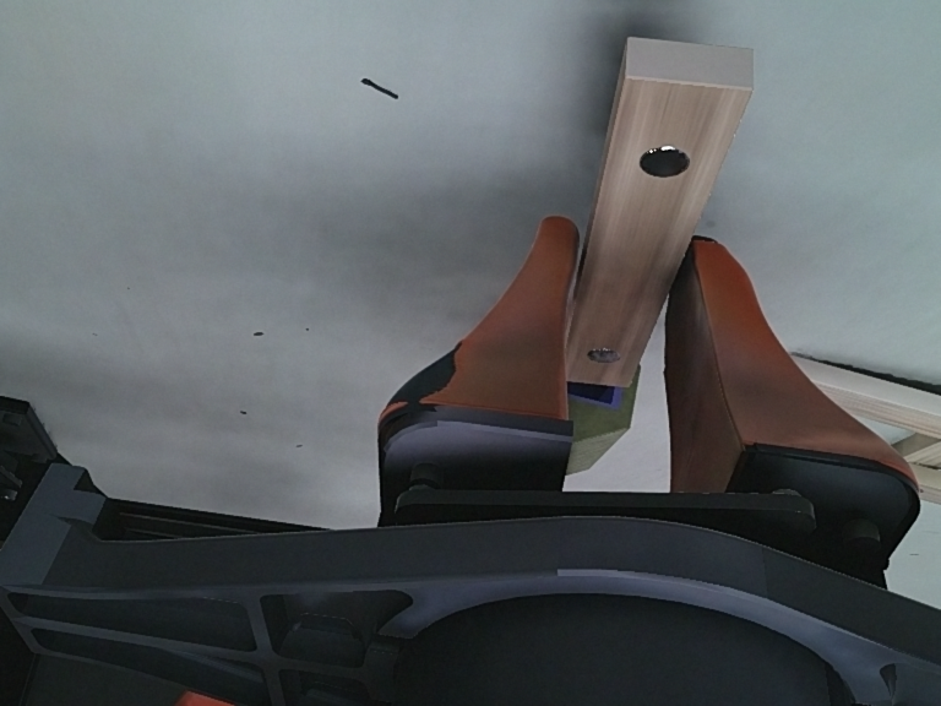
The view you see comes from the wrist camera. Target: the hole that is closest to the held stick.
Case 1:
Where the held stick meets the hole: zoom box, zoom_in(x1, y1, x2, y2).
zoom_in(480, 180, 770, 470)
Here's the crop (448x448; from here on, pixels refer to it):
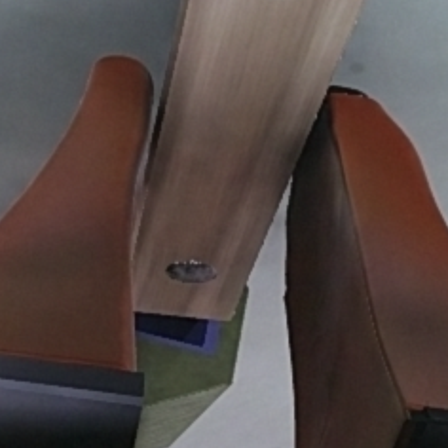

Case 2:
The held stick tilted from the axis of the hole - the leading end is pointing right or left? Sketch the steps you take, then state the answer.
Leading end at (176, 295)
50 mm back along its center line: (223, 144)
If it were straight, that would be at (267, 166)
The difference has a component of 42.1 px left
At about 7.65 px/mm, that's 42.1 / 7.65 = 5.5 mm
Its tail end leans asin(5.5 / 50) = 6° that way, so its leading end points right
=> Right

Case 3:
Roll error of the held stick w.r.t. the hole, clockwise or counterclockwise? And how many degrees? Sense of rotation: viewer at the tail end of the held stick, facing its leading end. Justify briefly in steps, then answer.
Across its leading end, its midline runs from (122, 289) to (231, 301)
Matched to the hole, that would run from (122, 284) to (231, 307)
So it's rolled about 6° counterclockwise
=> Counterclockwise, 6 degrees

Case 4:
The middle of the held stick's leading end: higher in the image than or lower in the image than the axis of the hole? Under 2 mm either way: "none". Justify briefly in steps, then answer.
Leading end at (176, 295), hole at (156, 312)
Gap along the axis ≈ 20.4 mm
Pushed straight in, it lands at (149, 334)
Its miss has a component of 22.1 px down in the image
Scale that way ≈ 5.43 px/mm
Offset = 22.1 / 5.43 = 4.1 mm
=> Lower

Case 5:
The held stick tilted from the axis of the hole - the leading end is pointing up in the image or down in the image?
Down

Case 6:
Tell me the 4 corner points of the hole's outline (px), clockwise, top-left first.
(109, 277), (211, 303), (203, 348), (99, 321)
